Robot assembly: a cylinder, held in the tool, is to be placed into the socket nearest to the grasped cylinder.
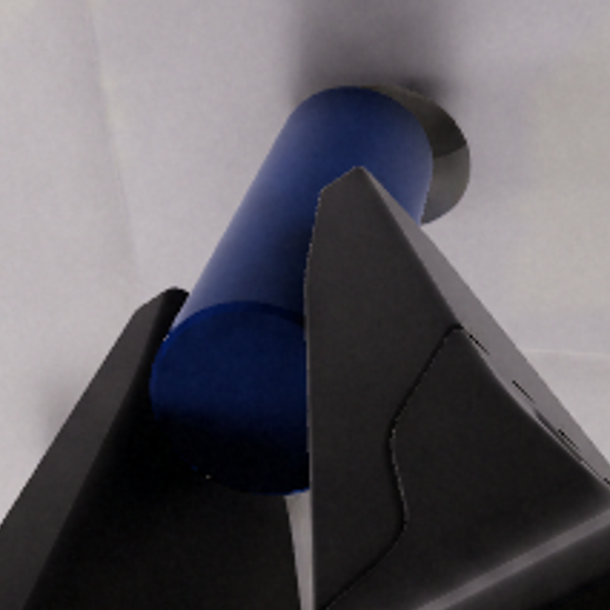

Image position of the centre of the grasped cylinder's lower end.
(355, 157)
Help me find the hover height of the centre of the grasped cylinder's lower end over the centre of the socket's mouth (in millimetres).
2.4 mm
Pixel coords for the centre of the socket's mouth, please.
(386, 158)
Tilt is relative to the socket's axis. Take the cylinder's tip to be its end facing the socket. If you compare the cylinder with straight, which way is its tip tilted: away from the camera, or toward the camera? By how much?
Away from the camera, 13 degrees
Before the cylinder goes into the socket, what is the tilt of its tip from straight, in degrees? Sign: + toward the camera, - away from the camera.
-13°
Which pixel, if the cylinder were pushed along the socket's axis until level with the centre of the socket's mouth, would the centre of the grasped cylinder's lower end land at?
(360, 144)
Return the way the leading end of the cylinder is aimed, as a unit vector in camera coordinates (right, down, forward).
[0.22, -0.26, 0.94]
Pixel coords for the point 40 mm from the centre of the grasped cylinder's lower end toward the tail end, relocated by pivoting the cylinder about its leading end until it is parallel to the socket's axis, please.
(245, 425)
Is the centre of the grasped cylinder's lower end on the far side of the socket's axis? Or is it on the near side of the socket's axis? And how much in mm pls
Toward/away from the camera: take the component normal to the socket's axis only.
near side, 0.4 mm
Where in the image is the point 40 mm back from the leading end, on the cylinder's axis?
(281, 342)
